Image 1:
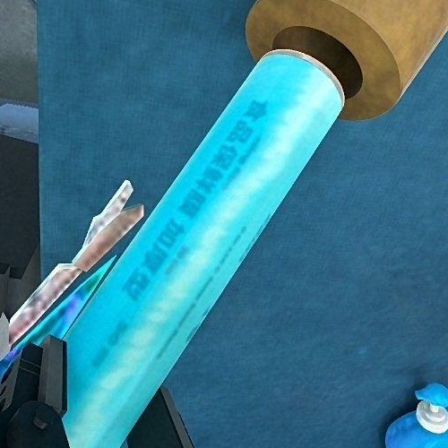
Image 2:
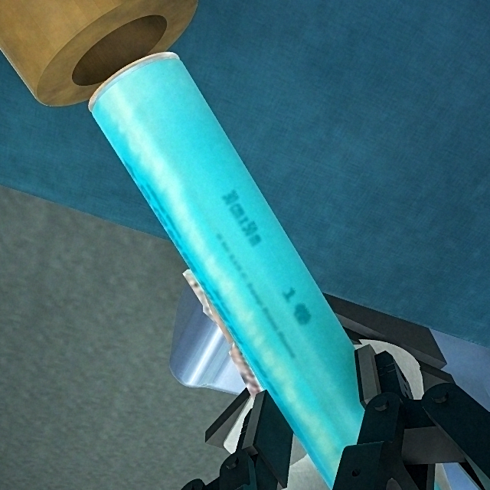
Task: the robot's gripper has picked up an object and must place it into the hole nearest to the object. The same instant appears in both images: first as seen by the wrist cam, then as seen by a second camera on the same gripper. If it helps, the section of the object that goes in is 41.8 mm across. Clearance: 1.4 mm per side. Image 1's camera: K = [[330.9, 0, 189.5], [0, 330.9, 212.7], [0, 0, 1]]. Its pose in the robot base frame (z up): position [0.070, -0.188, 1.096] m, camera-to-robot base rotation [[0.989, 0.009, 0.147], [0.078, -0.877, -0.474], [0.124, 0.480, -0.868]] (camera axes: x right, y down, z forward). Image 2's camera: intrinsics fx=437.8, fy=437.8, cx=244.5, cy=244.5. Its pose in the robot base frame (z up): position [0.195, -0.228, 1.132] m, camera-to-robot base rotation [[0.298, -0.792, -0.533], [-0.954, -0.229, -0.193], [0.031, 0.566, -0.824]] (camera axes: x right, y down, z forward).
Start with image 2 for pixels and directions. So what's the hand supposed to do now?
Swing the object's tail end 2.3° right and 3.8° farther from the camera, pivoting on its leading end. Move the object 2.4 mm right and 1.8 mm farther from the camera. Then slide it straight in.
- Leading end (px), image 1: [300, 84]
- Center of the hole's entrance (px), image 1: [314, 66]
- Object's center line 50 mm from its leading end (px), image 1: [237, 176]
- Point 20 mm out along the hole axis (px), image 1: [289, 102]
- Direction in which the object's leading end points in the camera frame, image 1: [0.57, -0.82, 0.11]
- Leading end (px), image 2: [133, 81]
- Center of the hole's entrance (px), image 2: [120, 52]
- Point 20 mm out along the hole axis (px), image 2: [150, 95]
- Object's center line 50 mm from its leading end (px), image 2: [199, 188]
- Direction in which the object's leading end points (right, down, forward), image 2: [-0.52, -0.85, -0.10]
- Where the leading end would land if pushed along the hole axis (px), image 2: [114, 54]
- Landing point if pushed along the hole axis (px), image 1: [316, 62]
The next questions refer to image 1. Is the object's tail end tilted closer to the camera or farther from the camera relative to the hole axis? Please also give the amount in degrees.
Closer, 4.3°
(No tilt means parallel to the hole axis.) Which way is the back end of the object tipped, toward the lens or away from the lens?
Toward the lens
